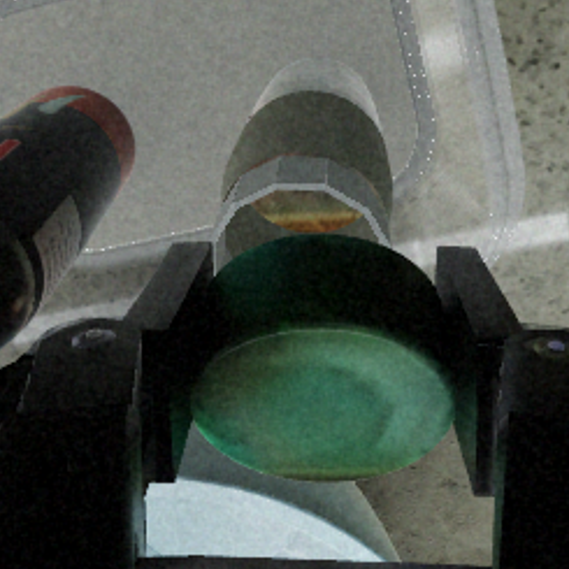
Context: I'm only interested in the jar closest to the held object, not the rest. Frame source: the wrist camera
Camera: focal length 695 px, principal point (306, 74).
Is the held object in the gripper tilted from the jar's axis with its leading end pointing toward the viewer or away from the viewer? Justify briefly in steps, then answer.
If it were straight, the held object would be seen about 35° from end-on
It's seen about 51° from end-on
Its tail end leans 51 - 35 = 16° away from the viewer, so its leading end points toward the viewer
Answer: Toward
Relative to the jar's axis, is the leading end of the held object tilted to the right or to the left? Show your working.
Leading end at (321, 318)
10 mm back along its center line: (320, 369)
If it were straight, that would be at (319, 356)
The difference has a component of 1.9 px to the right
At about 6.31 px/mm, that's 1.9 / 6.31 = 0.3 mm
Its tail end leans asin(0.3 / 10) = 2° that way, so its leading end points to the left
Answer: Left
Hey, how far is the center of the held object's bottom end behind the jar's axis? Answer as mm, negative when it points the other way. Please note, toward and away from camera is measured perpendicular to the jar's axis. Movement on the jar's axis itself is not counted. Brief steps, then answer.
Leading end at (321, 318), jar at (298, 267)
Gap along the axis ≈ 16.7 mm
Pushed straight on, it lands at (322, 266)
Its miss has a component of 2.8 px toward the viewer
Scale that way ≈ 4.57 px/mm
Offset = 2.8 / 4.57 = 0.6 mm
Answer: -0.6
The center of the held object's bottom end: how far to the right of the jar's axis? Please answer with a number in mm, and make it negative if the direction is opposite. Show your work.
Leading end at (321, 318), jar at (298, 267)
Gap along the axis ≈ 16.7 mm
Pushed straight on, it lands at (322, 266)
Its miss has a component of 23.8 px to the right
Scale that way ≈ 5.13 px/mm
Offset = 23.8 / 5.13 = 4.6 mm
Answer: 4.6
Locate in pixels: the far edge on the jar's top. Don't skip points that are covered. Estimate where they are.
(293, 348)
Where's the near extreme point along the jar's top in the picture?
(304, 180)
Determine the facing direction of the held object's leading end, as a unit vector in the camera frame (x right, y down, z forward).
[0.03, -0.52, 0.85]
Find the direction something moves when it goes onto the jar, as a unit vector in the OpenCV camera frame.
[0.04, -0.26, 0.96]
